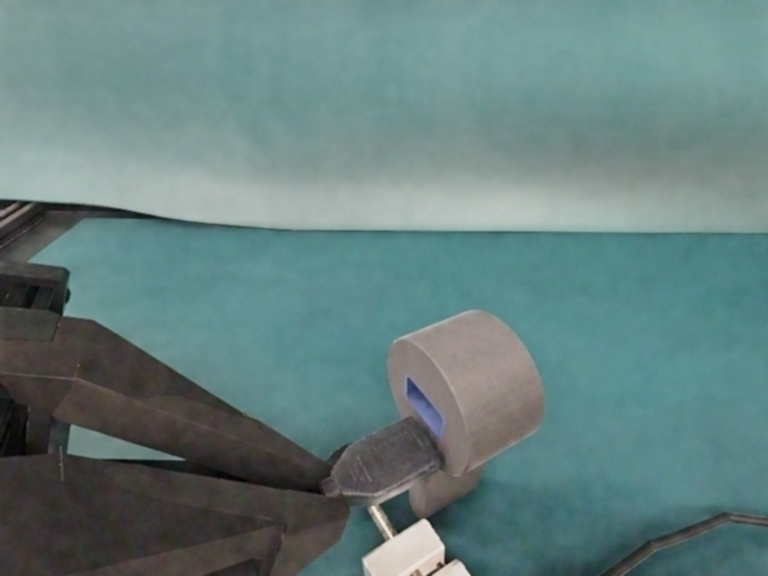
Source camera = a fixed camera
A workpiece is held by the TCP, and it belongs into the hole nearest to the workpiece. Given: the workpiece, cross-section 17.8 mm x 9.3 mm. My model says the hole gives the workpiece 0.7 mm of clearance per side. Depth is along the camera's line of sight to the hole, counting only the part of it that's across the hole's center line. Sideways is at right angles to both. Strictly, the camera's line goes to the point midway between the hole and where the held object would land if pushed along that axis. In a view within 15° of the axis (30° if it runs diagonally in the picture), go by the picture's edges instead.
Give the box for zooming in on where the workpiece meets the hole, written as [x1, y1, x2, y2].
[300, 340, 510, 550]
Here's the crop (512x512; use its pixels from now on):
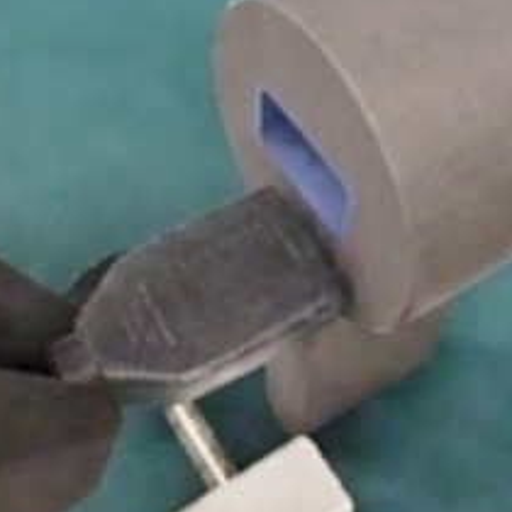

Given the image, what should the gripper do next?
Turn the workpiece 9.5° counterclockwise, as seen from its back end. Shift the workpiece 9.9 mm toward the top of the picture and 5.9 mm to the near side. Then push it straight in.

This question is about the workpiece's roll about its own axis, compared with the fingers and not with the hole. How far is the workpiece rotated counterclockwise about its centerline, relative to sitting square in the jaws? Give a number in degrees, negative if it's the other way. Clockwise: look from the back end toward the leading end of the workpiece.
-15.6

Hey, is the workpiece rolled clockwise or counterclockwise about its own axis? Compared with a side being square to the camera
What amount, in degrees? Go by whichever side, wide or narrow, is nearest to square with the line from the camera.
Counterclockwise, 19.5°
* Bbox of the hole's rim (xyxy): [258, 84, 348, 243]
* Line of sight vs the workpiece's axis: 69.3°
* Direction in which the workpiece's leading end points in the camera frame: [0.87, -0.30, 0.40]
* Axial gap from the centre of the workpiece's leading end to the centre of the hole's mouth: 2.2 mm
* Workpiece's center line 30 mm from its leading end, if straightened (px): (94, 361)
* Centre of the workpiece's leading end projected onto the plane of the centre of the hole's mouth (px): (320, 242)
